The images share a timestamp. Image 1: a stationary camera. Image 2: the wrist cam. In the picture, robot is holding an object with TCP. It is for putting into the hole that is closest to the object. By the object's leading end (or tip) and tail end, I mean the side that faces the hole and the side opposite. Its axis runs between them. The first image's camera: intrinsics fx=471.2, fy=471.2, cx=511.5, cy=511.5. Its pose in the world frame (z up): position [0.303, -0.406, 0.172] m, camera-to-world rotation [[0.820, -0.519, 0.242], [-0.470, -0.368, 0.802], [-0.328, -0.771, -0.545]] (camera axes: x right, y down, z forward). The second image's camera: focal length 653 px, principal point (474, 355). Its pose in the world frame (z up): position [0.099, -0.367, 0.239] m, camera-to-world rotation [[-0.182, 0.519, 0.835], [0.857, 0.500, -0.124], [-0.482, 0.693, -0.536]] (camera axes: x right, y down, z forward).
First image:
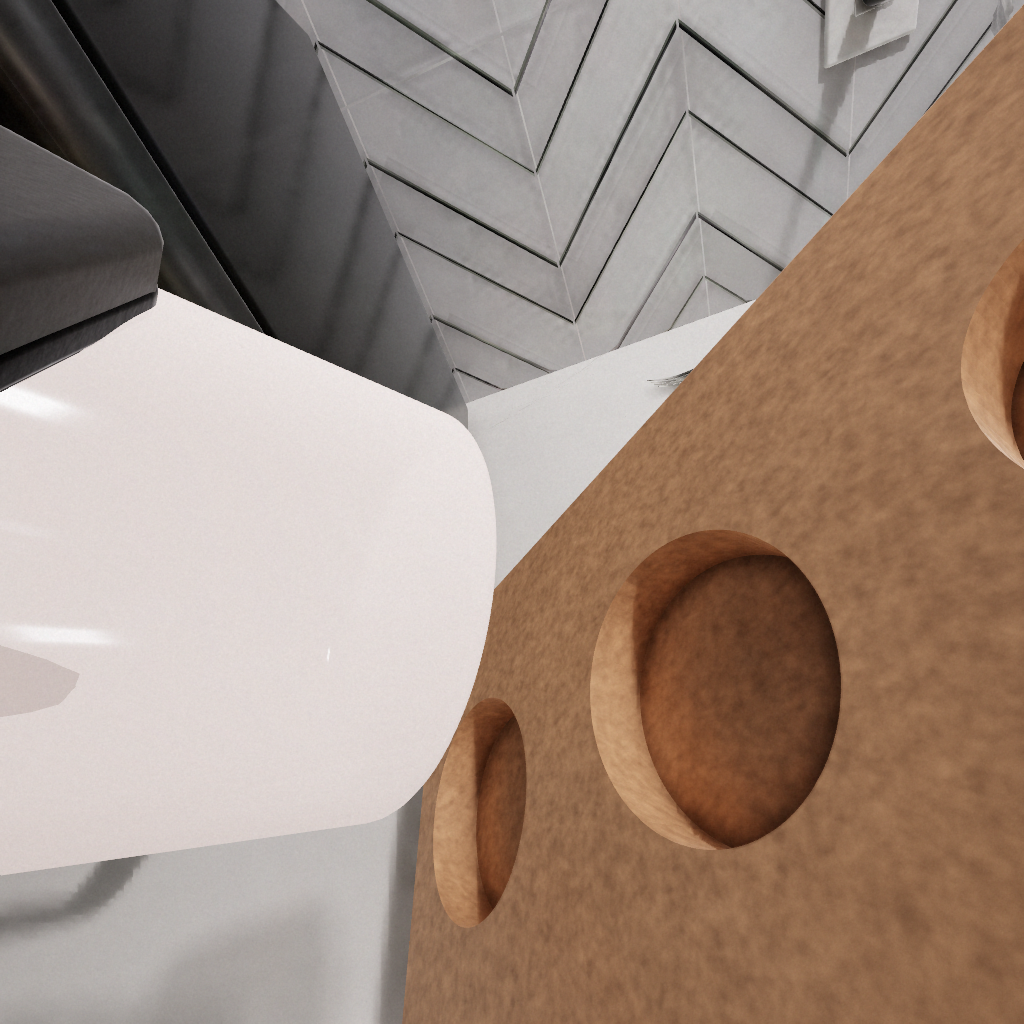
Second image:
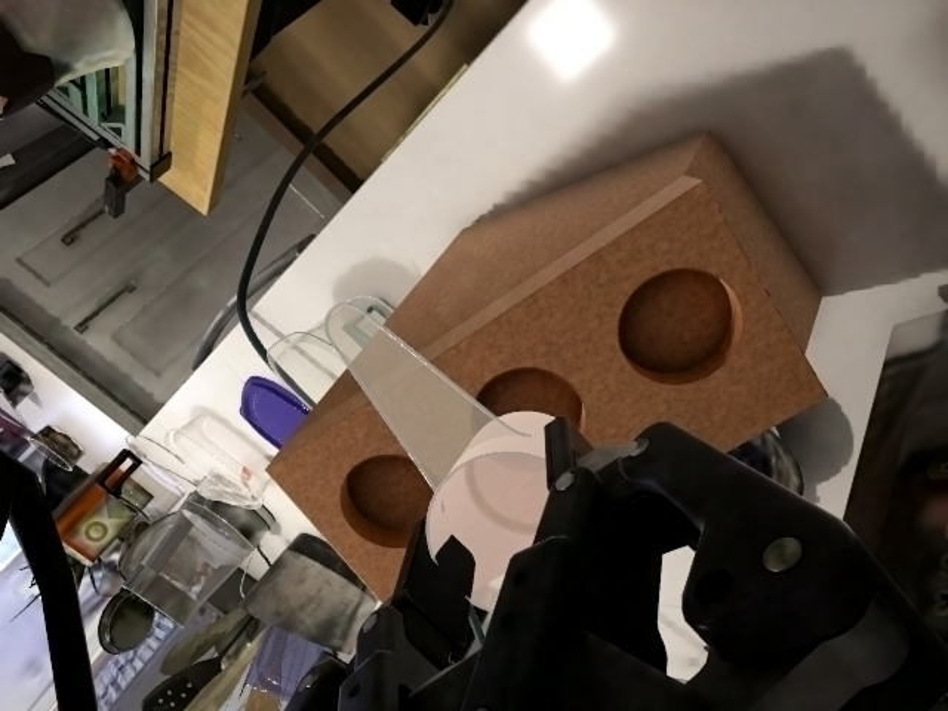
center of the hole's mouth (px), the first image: (683, 668)
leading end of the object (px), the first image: (407, 599)
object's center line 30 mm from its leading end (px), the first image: (80, 548)
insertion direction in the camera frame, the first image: [0.86, 0.36, 0.38]
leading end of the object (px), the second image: (529, 471)
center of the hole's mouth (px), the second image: (527, 420)
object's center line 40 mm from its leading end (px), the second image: (515, 523)
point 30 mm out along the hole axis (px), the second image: (529, 455)
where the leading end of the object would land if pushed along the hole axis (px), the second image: (526, 415)
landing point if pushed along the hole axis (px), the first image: (683, 683)

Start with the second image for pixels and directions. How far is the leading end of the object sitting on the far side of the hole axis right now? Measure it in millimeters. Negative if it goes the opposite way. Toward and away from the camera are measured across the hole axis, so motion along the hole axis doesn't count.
-2.3

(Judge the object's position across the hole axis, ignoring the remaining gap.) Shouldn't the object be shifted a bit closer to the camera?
No

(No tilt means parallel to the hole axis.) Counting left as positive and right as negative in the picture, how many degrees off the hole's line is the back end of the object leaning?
6°

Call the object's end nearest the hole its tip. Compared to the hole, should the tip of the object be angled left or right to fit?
Left.

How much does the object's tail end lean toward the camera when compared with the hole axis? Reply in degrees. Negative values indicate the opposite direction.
8
